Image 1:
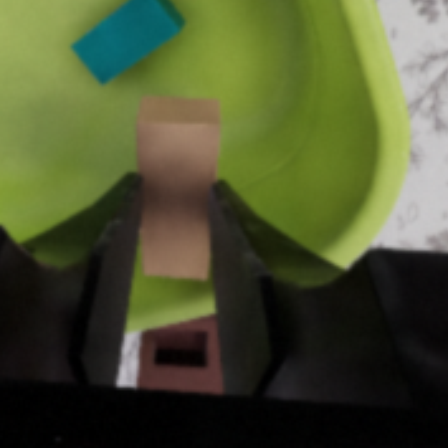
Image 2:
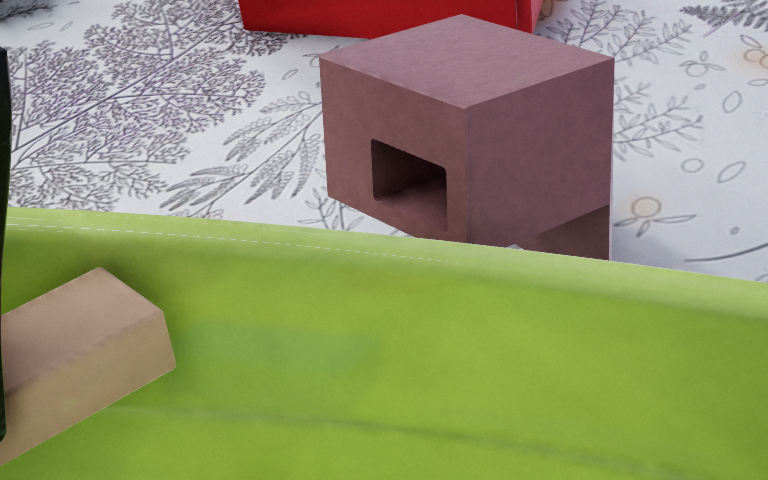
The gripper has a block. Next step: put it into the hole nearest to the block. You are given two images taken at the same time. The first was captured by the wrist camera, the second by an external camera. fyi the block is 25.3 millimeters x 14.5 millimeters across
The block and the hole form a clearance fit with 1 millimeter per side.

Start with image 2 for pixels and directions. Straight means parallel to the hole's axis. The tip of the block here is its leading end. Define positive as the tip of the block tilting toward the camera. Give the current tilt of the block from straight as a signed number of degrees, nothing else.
4
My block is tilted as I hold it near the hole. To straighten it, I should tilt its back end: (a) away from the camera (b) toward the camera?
b
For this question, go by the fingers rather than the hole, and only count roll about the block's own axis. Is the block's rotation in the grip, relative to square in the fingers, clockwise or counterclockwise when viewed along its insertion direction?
Clockwise
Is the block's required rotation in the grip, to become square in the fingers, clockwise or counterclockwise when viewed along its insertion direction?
Counterclockwise
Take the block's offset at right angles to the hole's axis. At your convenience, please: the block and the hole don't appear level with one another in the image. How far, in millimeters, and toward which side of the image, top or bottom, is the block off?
Toward the bottom, 6.1 mm
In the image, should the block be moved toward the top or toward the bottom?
Top
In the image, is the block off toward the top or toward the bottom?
Bottom
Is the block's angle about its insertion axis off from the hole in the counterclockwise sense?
No.
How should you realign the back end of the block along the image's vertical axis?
Tilt it up
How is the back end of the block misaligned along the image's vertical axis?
Tilted down
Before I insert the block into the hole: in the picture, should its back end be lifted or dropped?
Lifted
